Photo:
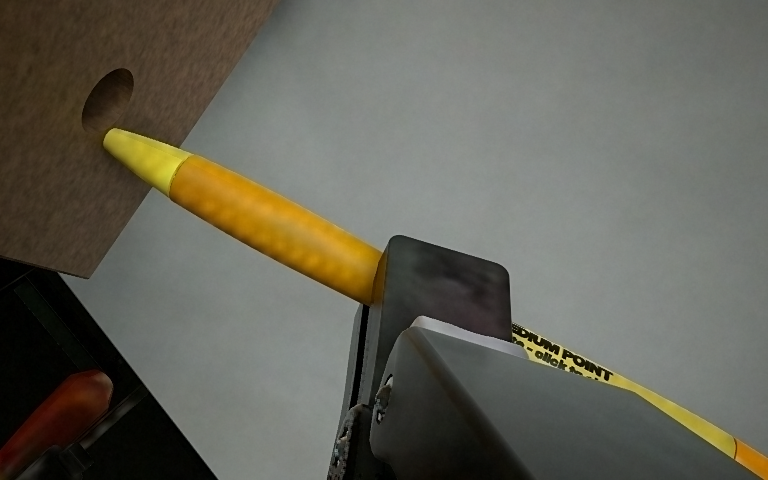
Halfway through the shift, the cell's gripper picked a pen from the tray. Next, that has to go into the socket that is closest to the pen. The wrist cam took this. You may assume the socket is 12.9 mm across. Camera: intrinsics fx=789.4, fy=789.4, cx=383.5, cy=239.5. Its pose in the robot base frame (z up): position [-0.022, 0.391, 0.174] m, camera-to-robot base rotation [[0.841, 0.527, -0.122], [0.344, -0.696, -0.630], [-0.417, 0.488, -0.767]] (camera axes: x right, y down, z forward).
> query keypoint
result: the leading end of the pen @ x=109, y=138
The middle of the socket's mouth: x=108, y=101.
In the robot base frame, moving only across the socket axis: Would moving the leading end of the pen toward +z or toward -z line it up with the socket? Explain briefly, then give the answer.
Move toward the bottom of the picture ≈ -5.3 mm, along [0.00, -0.73, 0.68]
Move further from the camera ≈ -6.7 mm, along [0.00, -0.68, -0.73]
z: -5.3 × 0.68 + -6.7 × -0.73 = 1.3 mm
Answer: +z

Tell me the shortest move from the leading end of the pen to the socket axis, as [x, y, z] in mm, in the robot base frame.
[0.0, 8.4, 1.4]

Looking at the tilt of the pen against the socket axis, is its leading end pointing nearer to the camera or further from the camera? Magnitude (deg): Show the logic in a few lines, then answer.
Leading end at x=109, y=138
50 mm back along its center line: x=352, y=267
If it were straight, that would be at x=340, y=285
The difference has a component of 1.0 px further from the camera
At about 0.79 px/mm, that's 1.0 / 0.79 = 1.3 mm
Its tail end leans asin(1.3 / 50) = 1° that way, so its leading end points nearer to the camera
Answer: nearer, 1°

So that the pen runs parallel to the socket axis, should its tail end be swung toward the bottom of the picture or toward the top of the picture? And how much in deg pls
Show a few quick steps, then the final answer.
Leading end at x=109, y=138
50 mm back along its center line: x=352, y=267
If it were straight, that would be at x=340, y=285
The difference has a component of 21.5 px toward the top of the picture
At about 5.77 px/mm, that's 21.5 / 5.77 = 3.7 mm
Its tail end leans asin(3.7 / 50) = 4° that way, so its leading end points toward the bottom of the picture
Answer: down, 4°

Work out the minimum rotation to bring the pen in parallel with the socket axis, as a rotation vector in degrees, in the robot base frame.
[0, -4, -2]

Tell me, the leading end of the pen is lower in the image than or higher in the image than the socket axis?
lower

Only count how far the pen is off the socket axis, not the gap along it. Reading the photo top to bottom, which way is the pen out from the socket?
Toward the bottom

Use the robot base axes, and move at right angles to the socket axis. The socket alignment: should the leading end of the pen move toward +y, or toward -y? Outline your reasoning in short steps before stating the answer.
Move toward the bottom of the picture ≈ -5.3 mm, along [0.00, -0.73, 0.68]
Move further from the camera ≈ -6.7 mm, along [0.00, -0.68, -0.73]
y: -5.3 × -0.73 + -6.7 × -0.68 = 8.4 mm
Answer: +y

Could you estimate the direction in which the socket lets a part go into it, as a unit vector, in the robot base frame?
[-1.00, 0.00, 0.00]

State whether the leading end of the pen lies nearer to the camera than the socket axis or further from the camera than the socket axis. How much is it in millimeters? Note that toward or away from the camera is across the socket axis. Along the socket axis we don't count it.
further, 6.7 mm
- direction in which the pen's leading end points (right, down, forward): [-0.88, -0.47, 0.09]
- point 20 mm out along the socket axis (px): x=202, y=161

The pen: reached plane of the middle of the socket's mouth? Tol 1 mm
yes
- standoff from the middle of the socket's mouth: 0.4 mm
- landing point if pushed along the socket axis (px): x=107, y=136
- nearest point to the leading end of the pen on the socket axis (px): x=110, y=103
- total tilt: 5°
